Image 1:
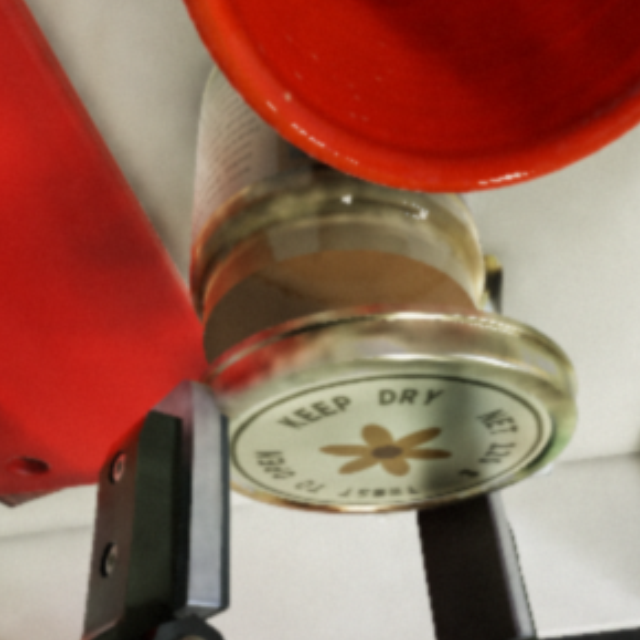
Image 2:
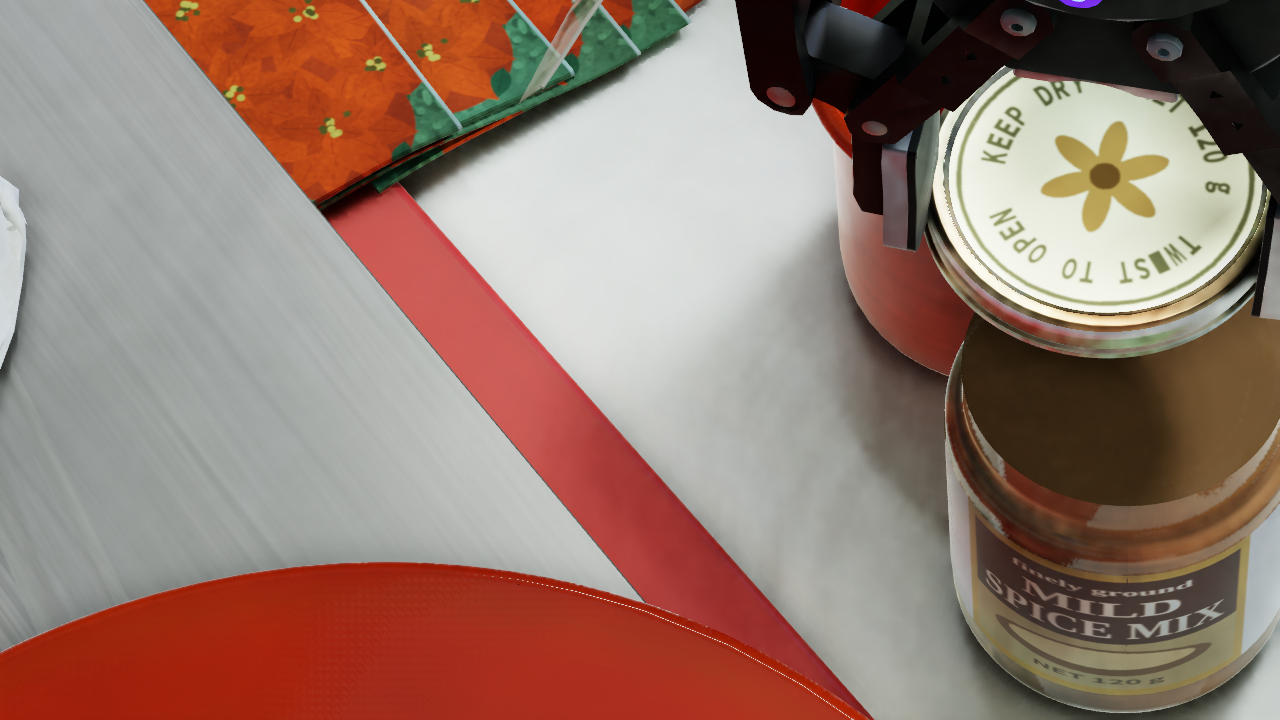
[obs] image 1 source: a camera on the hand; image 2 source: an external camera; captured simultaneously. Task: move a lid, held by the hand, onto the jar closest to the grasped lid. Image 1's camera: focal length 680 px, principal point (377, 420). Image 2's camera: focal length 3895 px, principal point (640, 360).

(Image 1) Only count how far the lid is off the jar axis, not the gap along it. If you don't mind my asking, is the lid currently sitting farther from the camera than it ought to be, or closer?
closer

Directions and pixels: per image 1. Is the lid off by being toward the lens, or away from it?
Toward the lens, 19.3 mm.

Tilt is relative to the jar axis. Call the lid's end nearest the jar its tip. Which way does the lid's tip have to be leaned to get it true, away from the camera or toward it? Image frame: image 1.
Away

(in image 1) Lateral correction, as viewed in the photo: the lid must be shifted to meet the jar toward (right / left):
Left
